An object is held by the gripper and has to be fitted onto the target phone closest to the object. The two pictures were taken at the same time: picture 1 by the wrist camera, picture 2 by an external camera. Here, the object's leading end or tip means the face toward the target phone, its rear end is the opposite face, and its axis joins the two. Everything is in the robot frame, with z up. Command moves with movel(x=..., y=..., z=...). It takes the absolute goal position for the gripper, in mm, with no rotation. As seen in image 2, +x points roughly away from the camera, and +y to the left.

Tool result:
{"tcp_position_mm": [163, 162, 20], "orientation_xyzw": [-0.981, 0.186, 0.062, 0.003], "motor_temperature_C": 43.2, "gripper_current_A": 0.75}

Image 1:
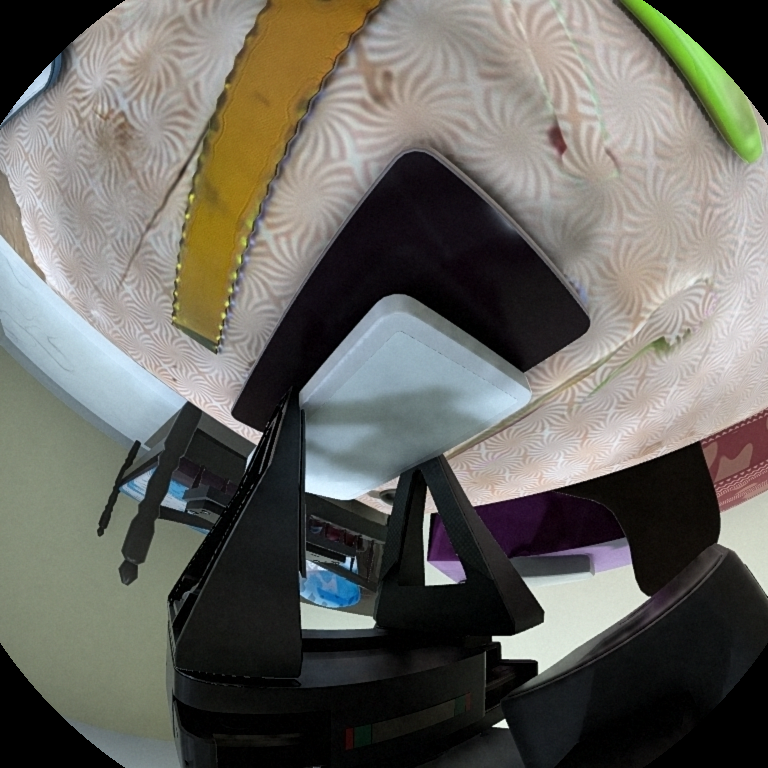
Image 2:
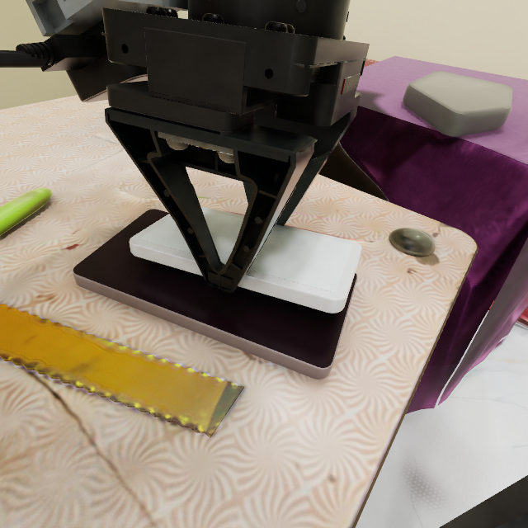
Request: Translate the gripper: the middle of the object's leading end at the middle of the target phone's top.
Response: movel(x=159, y=176, z=10)
